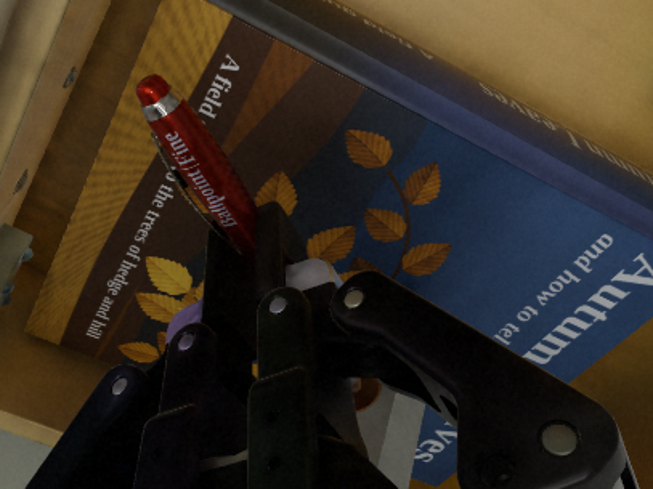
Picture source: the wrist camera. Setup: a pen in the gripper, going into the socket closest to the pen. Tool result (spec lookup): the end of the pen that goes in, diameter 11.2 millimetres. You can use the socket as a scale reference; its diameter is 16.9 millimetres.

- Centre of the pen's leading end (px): (356, 387)
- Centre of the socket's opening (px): (357, 390)
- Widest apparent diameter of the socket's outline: 46 px
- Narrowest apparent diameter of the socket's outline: 35 px
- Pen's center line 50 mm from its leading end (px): (297, 301)
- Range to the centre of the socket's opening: 23.3 cm
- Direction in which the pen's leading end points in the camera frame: [0.46, 0.70, 0.54]
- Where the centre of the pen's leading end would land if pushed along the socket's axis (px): (360, 393)
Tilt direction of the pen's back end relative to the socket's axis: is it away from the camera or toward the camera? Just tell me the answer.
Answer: Toward
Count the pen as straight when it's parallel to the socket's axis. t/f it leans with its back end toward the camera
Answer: true
